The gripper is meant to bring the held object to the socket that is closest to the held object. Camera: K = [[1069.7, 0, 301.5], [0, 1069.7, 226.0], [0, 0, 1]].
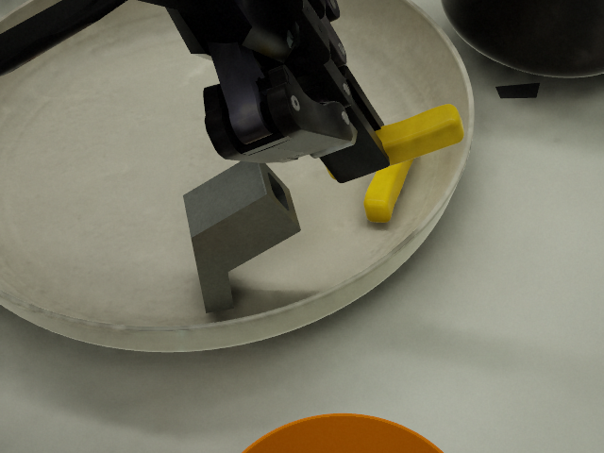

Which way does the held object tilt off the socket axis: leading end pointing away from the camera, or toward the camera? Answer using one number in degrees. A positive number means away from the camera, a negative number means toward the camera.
3

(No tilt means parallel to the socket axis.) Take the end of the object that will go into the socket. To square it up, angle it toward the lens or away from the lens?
Toward the lens

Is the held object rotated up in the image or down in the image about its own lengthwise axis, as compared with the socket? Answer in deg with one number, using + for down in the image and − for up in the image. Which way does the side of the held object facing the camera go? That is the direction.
0

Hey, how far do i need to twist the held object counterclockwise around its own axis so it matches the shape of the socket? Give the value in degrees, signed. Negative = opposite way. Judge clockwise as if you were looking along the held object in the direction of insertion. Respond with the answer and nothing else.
0

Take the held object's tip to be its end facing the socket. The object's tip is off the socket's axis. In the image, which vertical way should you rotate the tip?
Down

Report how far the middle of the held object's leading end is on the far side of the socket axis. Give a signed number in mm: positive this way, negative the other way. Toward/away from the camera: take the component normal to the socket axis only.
-1
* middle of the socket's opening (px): (278, 191)
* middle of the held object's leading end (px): (326, 163)
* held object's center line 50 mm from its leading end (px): (451, 124)
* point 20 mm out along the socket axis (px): (322, 166)
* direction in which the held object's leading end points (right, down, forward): [-0.92, 0.28, 0.28]
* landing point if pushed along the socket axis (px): (278, 191)
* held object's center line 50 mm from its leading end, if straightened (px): (440, 97)
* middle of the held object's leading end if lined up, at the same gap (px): (326, 163)
